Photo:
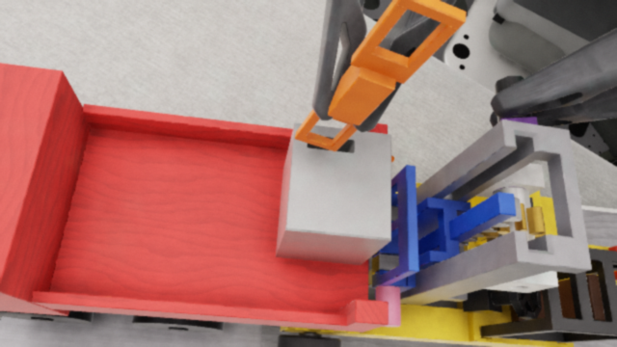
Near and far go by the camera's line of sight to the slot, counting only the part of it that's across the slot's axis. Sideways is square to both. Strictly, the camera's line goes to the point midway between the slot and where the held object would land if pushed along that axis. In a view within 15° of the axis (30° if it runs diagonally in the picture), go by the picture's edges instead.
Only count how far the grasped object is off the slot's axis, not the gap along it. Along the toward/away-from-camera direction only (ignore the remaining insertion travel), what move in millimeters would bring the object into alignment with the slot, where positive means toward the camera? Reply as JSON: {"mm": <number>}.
{"mm": -6.0}

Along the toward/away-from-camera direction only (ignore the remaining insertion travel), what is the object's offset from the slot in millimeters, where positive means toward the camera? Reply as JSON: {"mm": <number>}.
{"mm": 6.0}

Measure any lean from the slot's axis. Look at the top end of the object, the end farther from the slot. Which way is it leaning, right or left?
Right

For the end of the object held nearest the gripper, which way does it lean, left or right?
right

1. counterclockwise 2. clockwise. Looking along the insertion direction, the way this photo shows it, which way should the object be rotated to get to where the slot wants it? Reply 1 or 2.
1

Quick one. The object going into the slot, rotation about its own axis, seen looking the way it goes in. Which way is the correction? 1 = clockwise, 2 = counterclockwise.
2

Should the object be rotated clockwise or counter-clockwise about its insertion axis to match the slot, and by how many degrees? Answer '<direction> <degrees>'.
counter-clockwise 6

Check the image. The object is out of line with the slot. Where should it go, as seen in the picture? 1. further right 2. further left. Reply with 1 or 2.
1

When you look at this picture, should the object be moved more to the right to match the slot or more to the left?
right

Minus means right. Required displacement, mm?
-5.1 mm
